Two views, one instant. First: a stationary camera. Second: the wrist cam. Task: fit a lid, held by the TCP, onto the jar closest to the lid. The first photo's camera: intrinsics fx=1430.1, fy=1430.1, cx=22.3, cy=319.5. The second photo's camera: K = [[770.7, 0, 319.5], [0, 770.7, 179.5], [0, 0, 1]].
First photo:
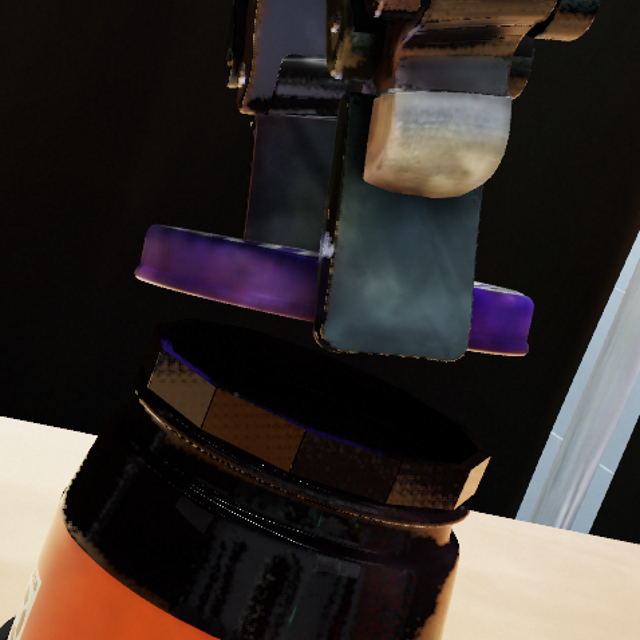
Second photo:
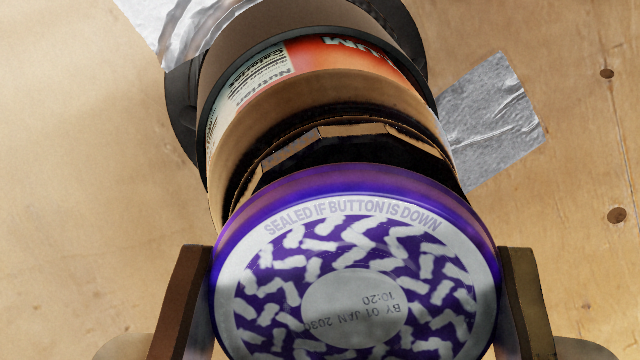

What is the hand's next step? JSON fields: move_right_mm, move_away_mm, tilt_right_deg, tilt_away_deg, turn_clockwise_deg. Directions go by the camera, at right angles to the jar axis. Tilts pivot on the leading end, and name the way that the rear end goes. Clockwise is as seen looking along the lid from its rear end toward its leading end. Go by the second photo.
{"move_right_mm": 3.4, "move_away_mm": -2.4, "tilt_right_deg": 11, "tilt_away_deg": -4, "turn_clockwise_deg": 0}
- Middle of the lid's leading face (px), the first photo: [325, 313]
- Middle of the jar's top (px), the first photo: [319, 387]
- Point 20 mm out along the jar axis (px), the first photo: [363, 281]
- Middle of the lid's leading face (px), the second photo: [353, 286]
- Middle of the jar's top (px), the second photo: [355, 248]
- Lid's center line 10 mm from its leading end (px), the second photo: [354, 315]
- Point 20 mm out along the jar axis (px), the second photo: [371, 291]
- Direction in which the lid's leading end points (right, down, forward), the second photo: [0.03, -0.52, 0.85]
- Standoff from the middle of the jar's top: 12.2 mm
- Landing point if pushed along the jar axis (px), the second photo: [345, 260]
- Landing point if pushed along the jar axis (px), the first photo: [299, 377]
